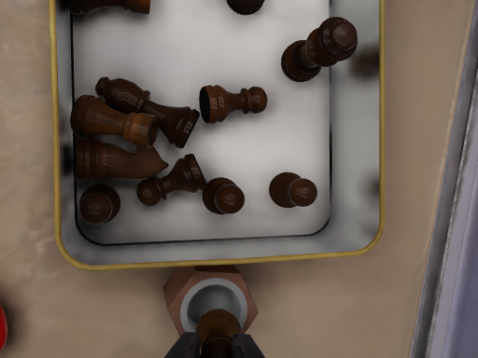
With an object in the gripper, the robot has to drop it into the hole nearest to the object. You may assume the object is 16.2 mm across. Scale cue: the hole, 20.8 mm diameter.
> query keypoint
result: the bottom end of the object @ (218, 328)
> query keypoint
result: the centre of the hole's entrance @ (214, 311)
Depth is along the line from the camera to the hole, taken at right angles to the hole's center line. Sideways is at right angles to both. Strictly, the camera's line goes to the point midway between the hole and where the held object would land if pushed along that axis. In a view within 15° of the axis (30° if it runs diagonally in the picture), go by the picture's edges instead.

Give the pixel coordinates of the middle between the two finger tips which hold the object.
(219, 324)
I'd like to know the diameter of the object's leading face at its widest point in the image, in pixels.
44 px
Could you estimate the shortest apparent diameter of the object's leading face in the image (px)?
42 px
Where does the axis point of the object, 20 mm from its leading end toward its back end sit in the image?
(218, 352)
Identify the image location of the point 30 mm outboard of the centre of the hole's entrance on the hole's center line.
(229, 341)
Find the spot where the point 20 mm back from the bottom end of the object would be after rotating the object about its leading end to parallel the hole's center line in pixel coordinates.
(229, 350)
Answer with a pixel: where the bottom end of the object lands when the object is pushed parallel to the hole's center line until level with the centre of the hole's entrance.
(214, 320)
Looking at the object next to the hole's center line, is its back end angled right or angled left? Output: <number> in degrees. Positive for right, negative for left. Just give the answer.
-9
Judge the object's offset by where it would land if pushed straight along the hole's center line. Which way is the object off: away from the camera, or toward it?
away
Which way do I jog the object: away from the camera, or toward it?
toward
